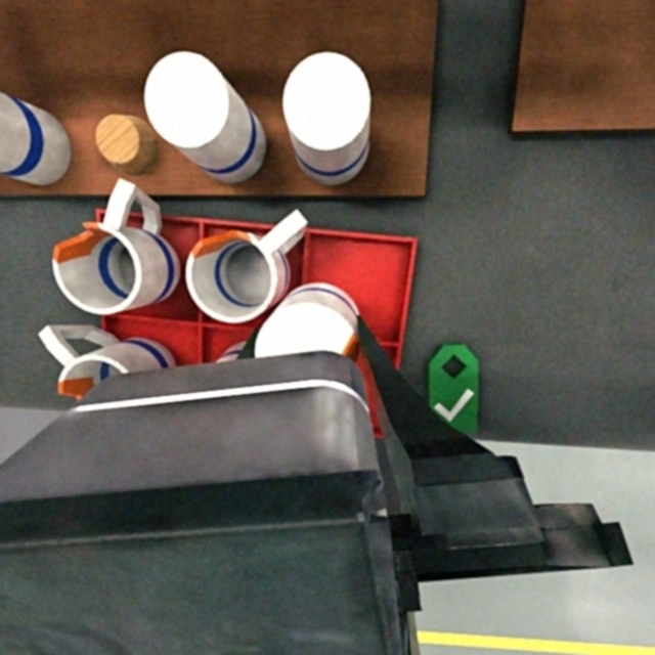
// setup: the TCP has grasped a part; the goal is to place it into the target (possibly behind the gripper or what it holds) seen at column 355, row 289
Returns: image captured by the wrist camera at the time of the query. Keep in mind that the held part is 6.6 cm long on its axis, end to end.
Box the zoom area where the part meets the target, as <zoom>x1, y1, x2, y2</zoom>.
<zoom>170, 170, 440, 440</zoom>
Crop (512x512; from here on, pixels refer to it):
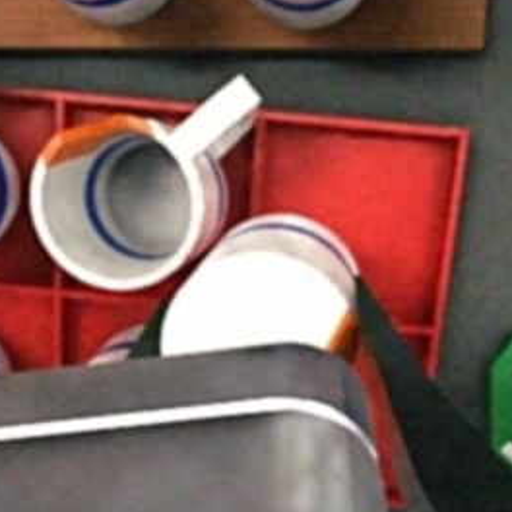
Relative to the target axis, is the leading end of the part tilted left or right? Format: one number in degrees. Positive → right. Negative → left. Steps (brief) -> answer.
Leading end at (280,294)
50 mm back along its center line: (266,333)
If it were straight, that would be at (265,335)
The difference has a component of 1.2 px right
At about 4.04 px/mm, that's 1.2 / 4.04 = 0.3 mm
Its back end leans asin(0.3 / 50) = 0° that way
=> 0
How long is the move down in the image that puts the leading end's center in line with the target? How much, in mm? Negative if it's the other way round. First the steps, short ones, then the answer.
Leading end at (280,294), target at (350,226)
Gap along the axis ≈ 49.3 mm
Pushed straight in, it lands at (290,270)
Its miss has a component of 44.4 px down in the image
Scale that way ≈ 2.5 px/mm
Offset = 44.4 / 2.5 = 17.8 mm
=> -17.8
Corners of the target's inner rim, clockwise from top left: (263,118), (461,136), (433,328), (248,309)
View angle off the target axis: 6°
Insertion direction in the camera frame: [0.05, -0.21, 0.98]
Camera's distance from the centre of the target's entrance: 24.9 cm
